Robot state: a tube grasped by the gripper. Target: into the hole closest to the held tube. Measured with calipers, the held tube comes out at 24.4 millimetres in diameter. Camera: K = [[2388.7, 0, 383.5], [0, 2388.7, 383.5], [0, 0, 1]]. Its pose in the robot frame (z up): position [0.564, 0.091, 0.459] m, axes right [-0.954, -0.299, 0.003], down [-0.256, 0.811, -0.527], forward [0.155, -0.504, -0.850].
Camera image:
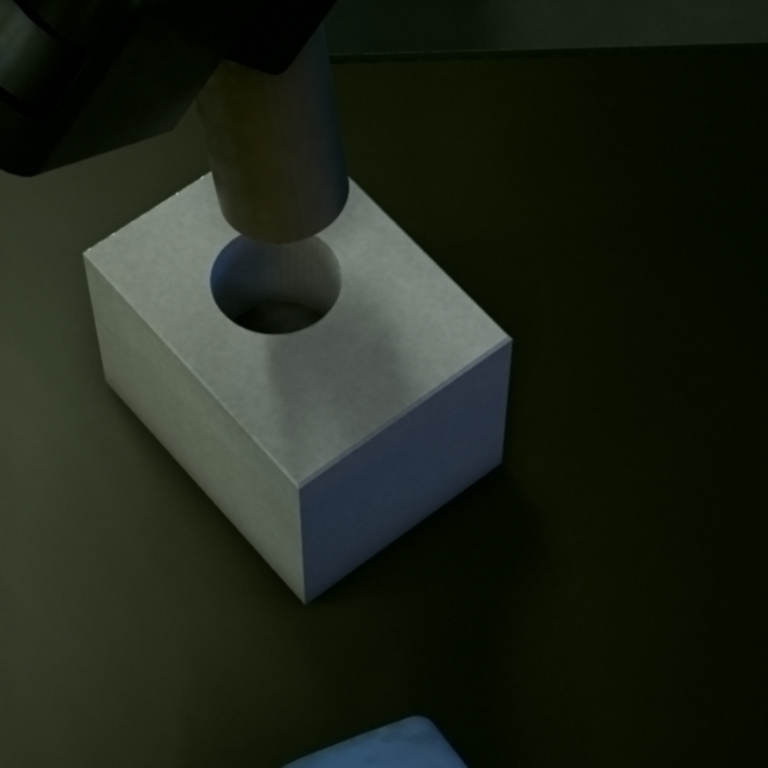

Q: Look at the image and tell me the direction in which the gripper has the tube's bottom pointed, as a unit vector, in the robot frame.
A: [-0.11, 0.03, -0.99]
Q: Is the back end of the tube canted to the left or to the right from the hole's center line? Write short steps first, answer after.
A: Bottom at (284, 192)
20 mm back along its center line: (269, 121)
If it were straight, that would be at (280, 126)
The difference has a component of 10.3 px to the left
At about 5.6 px/mm, that's 10.3 / 5.6 = 1.8 mm
Its back end leans asin(1.8 / 20) = 5° that way, so its bottom points to the right
Answer: left
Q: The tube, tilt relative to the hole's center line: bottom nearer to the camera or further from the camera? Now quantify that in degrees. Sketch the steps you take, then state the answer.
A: Bottom at (284, 192)
20 mm back along its center line: (269, 121)
If it were straight, that would be at (280, 126)
The difference has a component of 6.1 px further from the camera
At about 4.44 px/mm, that's 6.1 / 4.44 = 1.4 mm
Its back end leans asin(1.4 / 20) = 4° that way, so its bottom points nearer to the camera
Answer: nearer, 4°
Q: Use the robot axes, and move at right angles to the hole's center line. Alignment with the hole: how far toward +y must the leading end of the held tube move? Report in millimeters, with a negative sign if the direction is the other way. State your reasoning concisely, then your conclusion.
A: Move to the right ≈ -2.5 mm, along [-0.93, -0.37, 0.00]
Move further from the camera ≈ 1.5 mm, along [0.37, -0.93, 0.00]
y: -2.5 × -0.37 + 1.5 × -0.93 = -0.5 mm
Answer: -0.5
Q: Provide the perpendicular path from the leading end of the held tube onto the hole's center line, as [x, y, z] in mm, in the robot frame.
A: [2.8, -0.5, 0.0]
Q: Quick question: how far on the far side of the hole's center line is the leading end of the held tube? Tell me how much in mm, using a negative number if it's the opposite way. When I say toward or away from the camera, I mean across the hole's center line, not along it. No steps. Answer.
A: -1.5
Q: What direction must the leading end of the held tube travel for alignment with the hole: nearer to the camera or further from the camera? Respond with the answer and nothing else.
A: further
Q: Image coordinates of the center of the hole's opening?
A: (276, 279)
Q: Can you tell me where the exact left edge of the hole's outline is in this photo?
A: (210, 282)
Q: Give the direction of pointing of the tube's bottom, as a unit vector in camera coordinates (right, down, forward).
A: [0.09, 0.58, 0.81]
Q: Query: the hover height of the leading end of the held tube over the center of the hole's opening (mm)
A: 30.4 mm
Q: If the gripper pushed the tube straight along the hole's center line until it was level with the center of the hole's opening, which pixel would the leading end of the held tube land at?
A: (289, 284)
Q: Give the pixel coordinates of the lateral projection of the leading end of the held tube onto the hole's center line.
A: (270, 186)
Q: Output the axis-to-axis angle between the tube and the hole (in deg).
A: 7°
